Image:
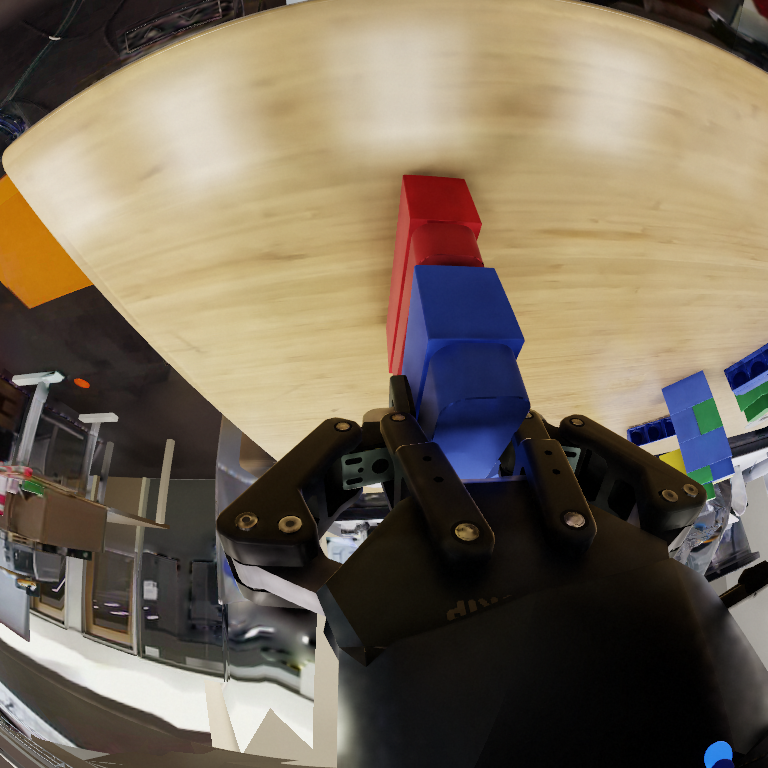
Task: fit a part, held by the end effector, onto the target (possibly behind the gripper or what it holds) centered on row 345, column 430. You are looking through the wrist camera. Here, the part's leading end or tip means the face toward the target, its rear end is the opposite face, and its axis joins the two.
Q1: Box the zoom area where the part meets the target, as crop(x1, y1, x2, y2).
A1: crop(240, 220, 550, 530)
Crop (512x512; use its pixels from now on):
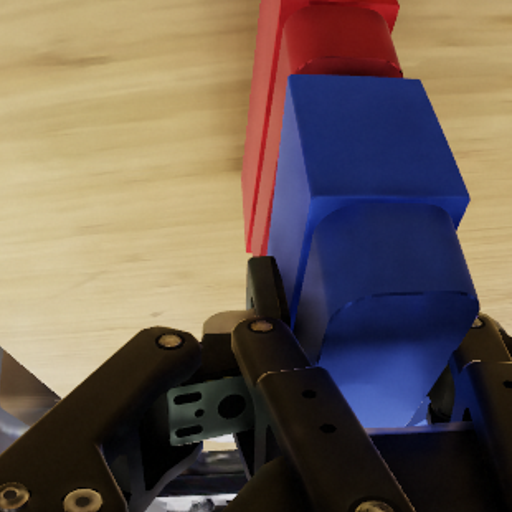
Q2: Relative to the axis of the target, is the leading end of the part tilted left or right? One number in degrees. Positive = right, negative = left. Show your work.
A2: Leading end at (319, 252)
30 mm back along its center line: (333, 339)
If it were straight, that would be at (330, 346)
The difference has a component of 4.0 px right
At about 3.68 px/mm, that's 4.0 / 3.68 = 1.1 mm
Its rear end leans asin(1.1 / 30) = 2° that way, so its leading end points left
Answer: -2
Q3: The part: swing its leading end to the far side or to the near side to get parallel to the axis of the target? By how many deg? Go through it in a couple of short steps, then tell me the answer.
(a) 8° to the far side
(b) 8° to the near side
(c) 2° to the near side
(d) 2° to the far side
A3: If it were straight, the part would be seen about 60° from end-on
It's seen about 52° from end-on
Its rear end leans 60 - 52 = 8° to the near side, so its leading end points to the far side
Answer: b
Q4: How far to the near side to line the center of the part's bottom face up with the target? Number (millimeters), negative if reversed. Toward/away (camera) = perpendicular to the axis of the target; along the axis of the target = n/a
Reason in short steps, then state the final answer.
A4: Leading end at (319, 252), target at (313, 207)
Gap along the axis ≈ 16.1 mm
Pushed straight on, it lands at (313, 207)
Its miss has a component of 0.2 px to the near side
Scale that way ≈ 1.8 px/mm
Offset = 0.2 / 1.8 = 0.1 mm
Answer: -0.1
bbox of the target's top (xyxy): [251, 55, 413, 297]
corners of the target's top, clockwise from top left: (294, 55), (413, 61), (323, 295), (251, 297)
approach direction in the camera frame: [-0.05, -0.88, 0.48]
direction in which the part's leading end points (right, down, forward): [-0.06, -0.80, 0.60]
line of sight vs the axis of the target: 56°
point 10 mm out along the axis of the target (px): (317, 234)
